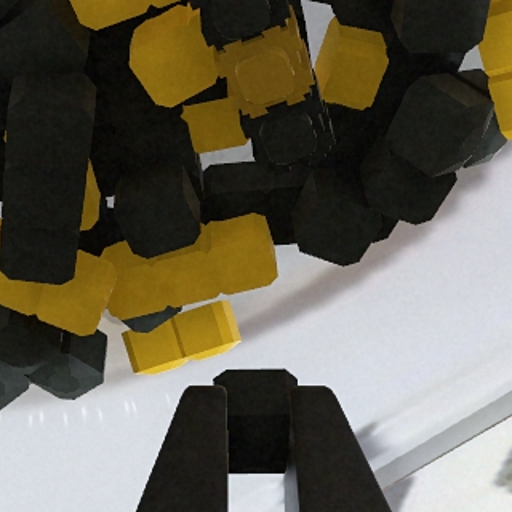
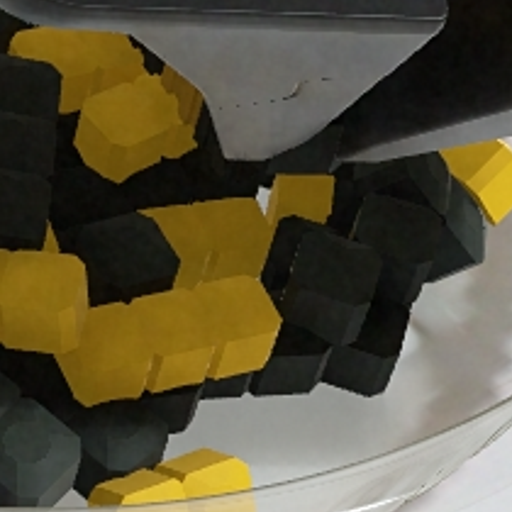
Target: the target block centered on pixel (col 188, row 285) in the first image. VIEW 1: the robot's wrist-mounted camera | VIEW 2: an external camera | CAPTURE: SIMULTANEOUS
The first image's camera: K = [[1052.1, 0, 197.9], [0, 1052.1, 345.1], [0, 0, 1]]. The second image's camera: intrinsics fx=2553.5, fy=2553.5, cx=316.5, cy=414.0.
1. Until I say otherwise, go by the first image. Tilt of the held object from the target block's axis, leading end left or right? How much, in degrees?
2 deg right

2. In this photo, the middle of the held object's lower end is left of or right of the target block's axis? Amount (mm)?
6.6 mm right

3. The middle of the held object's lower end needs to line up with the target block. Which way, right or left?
Left

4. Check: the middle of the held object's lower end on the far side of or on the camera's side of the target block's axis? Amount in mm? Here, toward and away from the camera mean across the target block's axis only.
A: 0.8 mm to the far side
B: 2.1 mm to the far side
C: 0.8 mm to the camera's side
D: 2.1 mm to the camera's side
D
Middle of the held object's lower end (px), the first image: [254, 399]
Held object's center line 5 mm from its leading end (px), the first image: [256, 434]
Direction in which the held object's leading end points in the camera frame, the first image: [0.00, -0.67, 0.74]
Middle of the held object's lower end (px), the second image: [289, 140]
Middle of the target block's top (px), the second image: [176, 315]
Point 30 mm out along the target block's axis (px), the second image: [243, 95]
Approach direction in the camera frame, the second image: [-0.24, 0.61, 0.76]
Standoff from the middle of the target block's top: 22.1 mm
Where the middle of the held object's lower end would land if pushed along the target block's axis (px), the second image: [237, 297]
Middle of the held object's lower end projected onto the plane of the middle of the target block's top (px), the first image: [242, 267]

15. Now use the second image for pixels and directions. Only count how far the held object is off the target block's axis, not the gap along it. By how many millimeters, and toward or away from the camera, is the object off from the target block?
4.7 mm away from the camera.

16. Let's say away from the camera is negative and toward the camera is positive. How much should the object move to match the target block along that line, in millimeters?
+4.7 mm

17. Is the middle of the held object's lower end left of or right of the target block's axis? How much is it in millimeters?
5.1 mm right

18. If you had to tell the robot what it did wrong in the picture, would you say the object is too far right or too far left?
I'd say it's too far right.
